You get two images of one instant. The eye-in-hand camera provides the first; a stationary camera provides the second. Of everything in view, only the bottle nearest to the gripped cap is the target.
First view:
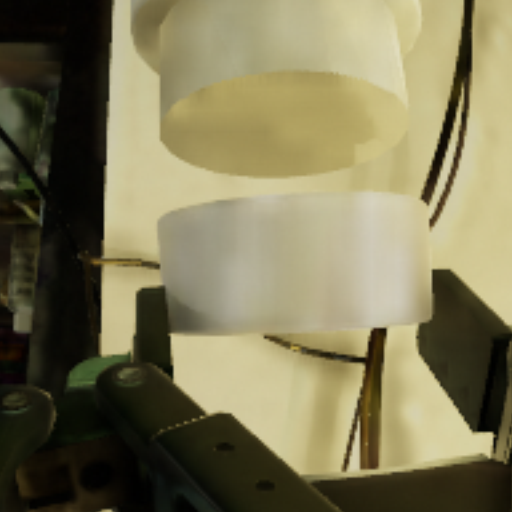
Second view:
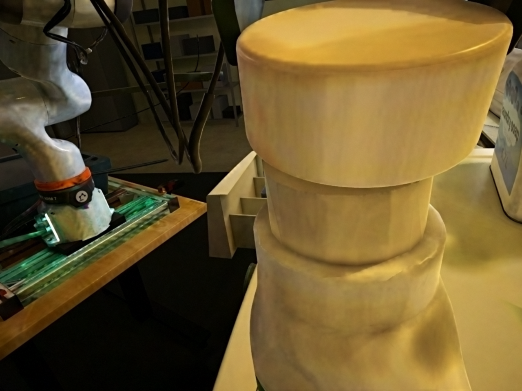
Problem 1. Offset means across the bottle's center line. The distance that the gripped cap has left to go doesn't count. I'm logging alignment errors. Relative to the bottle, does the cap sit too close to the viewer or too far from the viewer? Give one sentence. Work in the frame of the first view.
It sits too far from the viewer.
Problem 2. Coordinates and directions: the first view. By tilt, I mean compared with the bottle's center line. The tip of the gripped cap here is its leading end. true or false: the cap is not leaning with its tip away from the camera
true
